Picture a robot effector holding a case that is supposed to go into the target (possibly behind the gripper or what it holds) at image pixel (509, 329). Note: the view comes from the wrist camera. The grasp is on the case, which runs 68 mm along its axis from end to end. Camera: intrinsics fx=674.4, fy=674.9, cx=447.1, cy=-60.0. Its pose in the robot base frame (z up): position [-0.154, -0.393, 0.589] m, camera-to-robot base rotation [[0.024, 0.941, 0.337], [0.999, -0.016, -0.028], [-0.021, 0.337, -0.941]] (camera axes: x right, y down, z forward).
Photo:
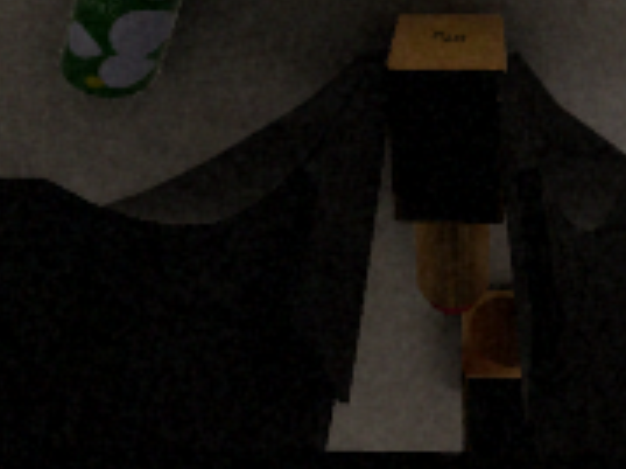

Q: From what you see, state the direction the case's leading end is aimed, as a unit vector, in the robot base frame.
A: [1.00, -0.01, -0.01]
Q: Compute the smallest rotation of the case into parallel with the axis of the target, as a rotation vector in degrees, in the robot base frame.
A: [0, -1, 0]
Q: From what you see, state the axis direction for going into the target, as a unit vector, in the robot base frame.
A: [1.00, 0.00, 0.00]
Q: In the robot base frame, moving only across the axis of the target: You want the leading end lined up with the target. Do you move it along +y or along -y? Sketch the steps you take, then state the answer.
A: Move right ≈ 13.3 mm, along [0.00, 1.00, 0.02]
Move to the far side ≈ -1.0 mm, along [0.00, 0.02, -1.00]
y: 13.3 × 1.0 + -1.0 × 0.02 = 13.3 mm
Final answer: +y
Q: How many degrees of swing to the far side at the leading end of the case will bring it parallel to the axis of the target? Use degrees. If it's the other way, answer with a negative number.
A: -1
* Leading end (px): [453, 293]
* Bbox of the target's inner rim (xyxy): [469, 295, 550, 366]
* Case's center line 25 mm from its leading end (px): [451, 209]
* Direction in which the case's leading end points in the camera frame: [0.02, 0.94, 0.35]
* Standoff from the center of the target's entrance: 9.8 mm
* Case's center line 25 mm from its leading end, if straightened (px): [450, 208]
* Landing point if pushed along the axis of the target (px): [454, 324]
